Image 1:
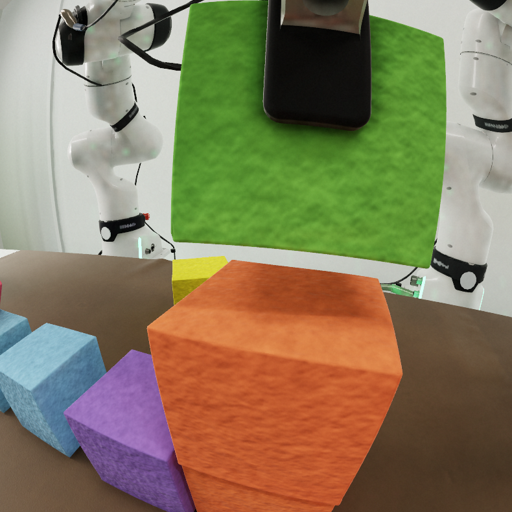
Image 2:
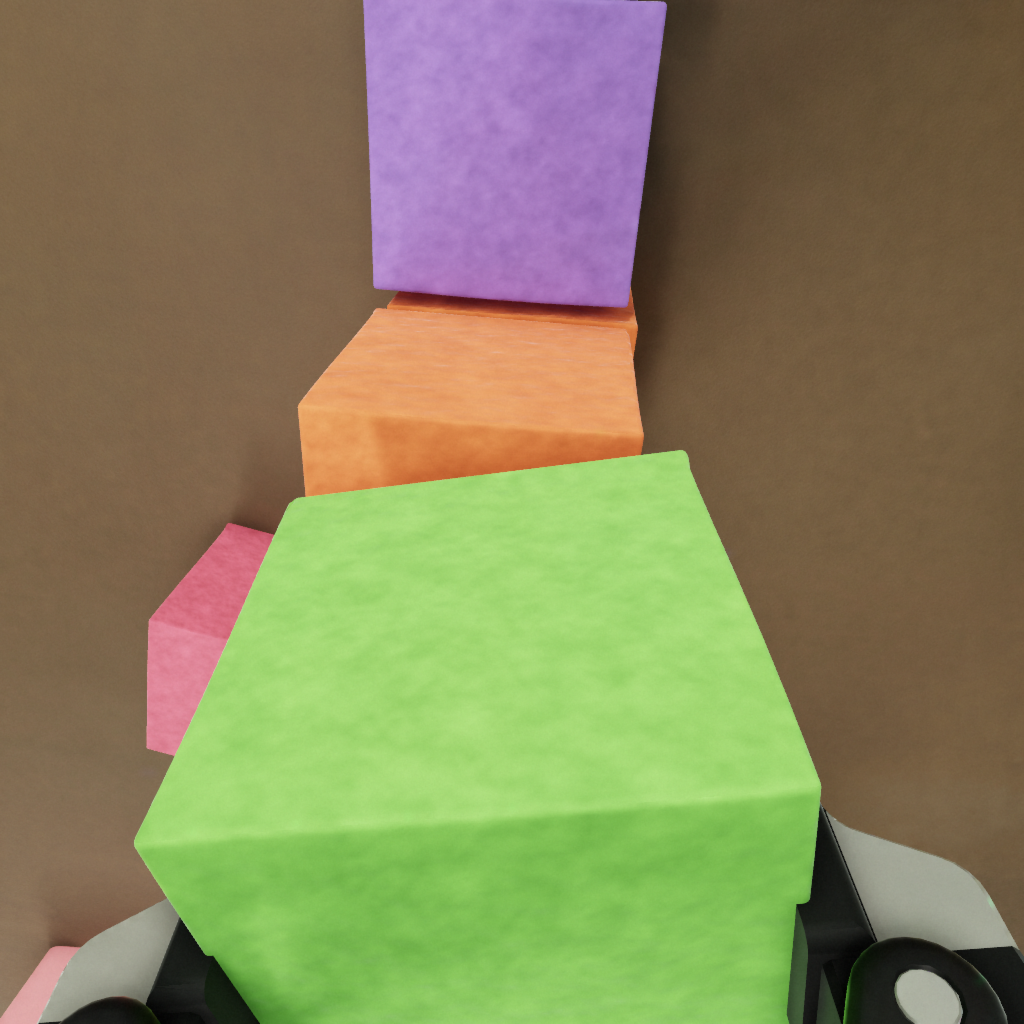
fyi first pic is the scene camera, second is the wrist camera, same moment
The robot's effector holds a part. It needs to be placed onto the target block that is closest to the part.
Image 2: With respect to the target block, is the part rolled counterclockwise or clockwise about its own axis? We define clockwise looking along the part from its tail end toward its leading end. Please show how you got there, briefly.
Across its leading end, its midline runs from [343, 642] to [690, 605]
Matched to the target block, that would run from [337, 615] to [687, 632]
So it's rolled about 12° counterclockwise
=> counterclockwise
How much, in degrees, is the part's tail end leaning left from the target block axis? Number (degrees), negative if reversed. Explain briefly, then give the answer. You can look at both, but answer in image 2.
Leading end at [513, 624]
50 mm back along its center line: [512, 893]
If it were straight, that would be at [484, 884]
The difference has a component of 29.6 px right
At about 8.29 px/mm, that's 29.6 / 8.29 = 3.6 mm
Its tail end leans asin(3.6 / 50) = 4° that way, so its leading end points left
=> -4
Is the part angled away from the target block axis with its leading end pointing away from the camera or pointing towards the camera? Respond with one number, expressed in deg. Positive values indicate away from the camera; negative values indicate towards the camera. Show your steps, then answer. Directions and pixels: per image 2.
Leading end at [513, 624]
50 mm back along its center line: [512, 893]
If it were straight, that would be at [484, 884]
The difference has a component of 5.8 px away from the camera
At about 5.16 px/mm, that's 5.8 / 5.16 = 1.1 mm
Its tail end leans asin(1.1 / 50) = 1° that way, so its leading end points towards the camera
=> -1
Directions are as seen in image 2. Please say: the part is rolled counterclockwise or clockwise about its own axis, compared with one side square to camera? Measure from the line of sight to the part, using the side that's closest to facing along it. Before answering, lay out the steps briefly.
Across its leading end, its midline runs from [343, 642] to [690, 605]
Square to the camera, that would run from [338, 623] to [689, 625]
So it's rolled about 8° counterclockwise
=> counterclockwise
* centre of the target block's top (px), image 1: [290, 296]
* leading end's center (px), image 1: [298, 233]
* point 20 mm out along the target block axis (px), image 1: [295, 231]
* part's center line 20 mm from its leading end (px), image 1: [304, 172]
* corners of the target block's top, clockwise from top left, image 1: [144, 327], [231, 258], [380, 277], [407, 374]
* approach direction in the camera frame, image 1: [-0.02, 0.89, 0.45]
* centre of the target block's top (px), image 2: [463, 565]
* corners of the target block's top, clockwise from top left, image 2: [293, 403], [646, 434], [603, 699], [316, 671]
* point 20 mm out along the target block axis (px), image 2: [449, 630]
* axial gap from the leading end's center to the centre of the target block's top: 17.3 mm
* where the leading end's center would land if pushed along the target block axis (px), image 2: [520, 568]
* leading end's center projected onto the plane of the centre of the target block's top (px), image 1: [295, 283]
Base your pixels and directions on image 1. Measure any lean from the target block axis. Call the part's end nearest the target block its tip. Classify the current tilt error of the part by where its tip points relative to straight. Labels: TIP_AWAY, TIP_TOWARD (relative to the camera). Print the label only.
TIP_TOWARD
